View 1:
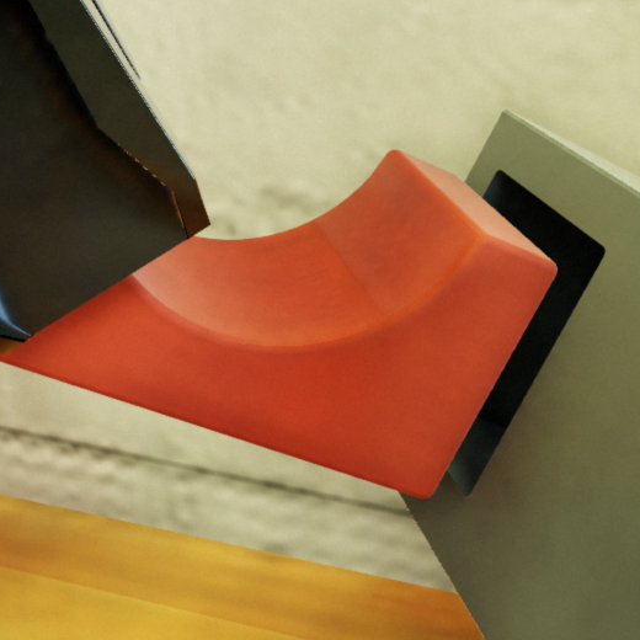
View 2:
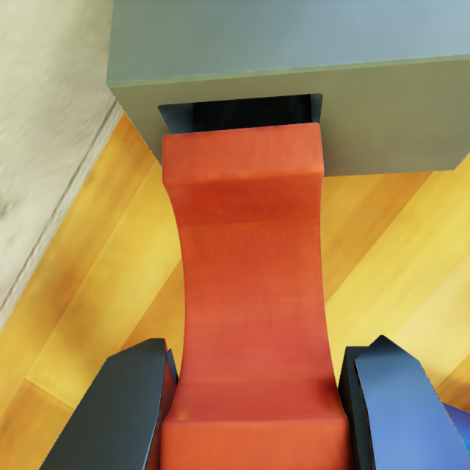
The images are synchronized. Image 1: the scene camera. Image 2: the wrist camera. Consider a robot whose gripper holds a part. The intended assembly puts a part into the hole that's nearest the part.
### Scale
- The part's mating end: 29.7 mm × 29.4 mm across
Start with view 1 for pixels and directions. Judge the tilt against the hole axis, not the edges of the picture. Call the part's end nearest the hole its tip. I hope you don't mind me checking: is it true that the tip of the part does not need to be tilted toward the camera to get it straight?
No

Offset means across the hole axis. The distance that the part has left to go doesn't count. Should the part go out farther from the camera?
No

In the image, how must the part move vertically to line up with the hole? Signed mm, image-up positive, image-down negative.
+2.5 mm

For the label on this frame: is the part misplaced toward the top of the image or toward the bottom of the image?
Bottom

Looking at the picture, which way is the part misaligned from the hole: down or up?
Down
